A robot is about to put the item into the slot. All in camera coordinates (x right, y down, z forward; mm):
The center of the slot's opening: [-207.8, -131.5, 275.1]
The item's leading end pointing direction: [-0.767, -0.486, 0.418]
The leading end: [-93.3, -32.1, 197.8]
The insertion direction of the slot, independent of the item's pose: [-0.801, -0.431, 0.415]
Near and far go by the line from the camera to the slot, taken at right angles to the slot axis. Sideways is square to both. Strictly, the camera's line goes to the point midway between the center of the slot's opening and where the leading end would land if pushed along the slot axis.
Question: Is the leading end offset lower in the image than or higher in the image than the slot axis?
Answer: Lower

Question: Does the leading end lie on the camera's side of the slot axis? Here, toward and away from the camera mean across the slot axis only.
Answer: Yes

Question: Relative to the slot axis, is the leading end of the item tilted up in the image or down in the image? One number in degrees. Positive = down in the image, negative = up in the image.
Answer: -3.7
